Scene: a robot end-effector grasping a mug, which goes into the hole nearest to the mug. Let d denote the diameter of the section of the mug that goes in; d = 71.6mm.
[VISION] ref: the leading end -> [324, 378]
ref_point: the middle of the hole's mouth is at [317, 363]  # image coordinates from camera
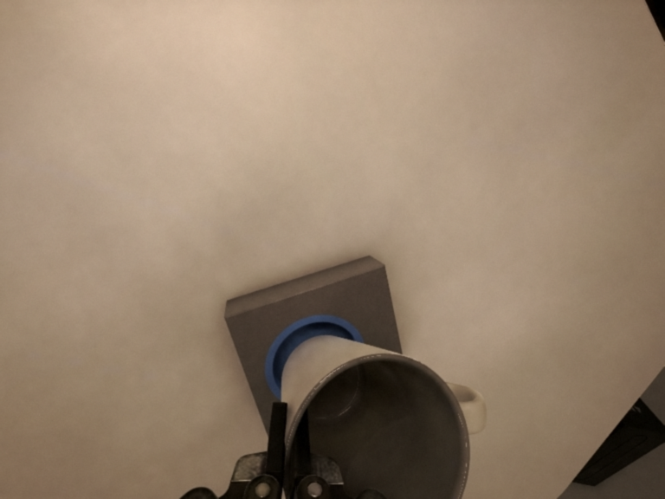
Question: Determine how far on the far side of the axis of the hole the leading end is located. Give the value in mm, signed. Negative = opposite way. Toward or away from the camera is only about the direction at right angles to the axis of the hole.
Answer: 6.1
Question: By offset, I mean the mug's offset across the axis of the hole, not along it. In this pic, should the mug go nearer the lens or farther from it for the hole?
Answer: Nearer
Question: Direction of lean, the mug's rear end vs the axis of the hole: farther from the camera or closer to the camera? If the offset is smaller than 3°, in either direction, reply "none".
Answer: closer
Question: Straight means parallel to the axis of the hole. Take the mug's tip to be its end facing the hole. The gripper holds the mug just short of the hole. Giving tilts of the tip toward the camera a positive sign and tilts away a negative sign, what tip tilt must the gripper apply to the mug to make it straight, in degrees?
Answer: +20°
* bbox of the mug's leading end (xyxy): [281, 335, 365, 424]
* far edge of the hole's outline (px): [331, 397]
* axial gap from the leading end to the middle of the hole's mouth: 14.8 mm
